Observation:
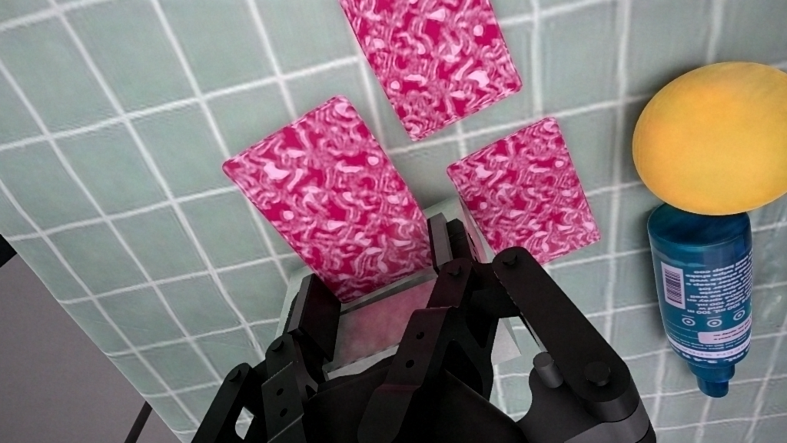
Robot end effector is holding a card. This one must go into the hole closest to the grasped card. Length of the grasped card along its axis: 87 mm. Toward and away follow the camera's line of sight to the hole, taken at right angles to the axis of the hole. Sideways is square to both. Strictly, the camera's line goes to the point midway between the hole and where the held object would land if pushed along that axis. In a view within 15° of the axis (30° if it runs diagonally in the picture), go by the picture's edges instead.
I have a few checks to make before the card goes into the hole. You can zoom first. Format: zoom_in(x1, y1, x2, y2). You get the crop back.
zoom_in(240, 60, 530, 350)
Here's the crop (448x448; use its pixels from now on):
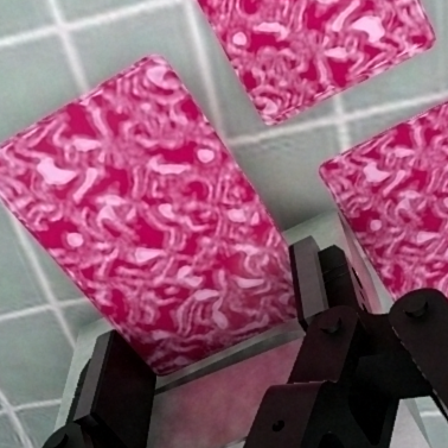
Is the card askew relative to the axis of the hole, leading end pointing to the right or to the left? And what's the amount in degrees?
Right, 2°
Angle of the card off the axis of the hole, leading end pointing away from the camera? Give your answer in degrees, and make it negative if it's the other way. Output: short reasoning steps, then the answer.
If it were straight, the card would be seen about 54° from end-on
It's seen about 51° from end-on
Its back end leans 54 - 51 = 3° nearer to the camera, so its leading end points further from the camera
Answer: 3
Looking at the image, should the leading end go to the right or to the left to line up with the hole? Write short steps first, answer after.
Leading end at [240, 343], hole at [209, 367]
Gap along the axis ≈ 0.3 mm
Pushed straight in, it lands at [241, 343]
Its miss has a component of 39.3 px to the right
Scale that way ≈ 3.37 px/mm
Offset = 39.3 / 3.37 = 11.7 mm
Answer: Left
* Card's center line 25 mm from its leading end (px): [197, 287]
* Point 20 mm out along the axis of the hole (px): [174, 322]
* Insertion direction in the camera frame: [0.48, 0.73, 0.49]
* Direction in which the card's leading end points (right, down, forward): [0.48, 0.70, 0.53]
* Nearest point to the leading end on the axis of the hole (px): [209, 367]
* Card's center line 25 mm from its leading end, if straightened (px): [198, 284]
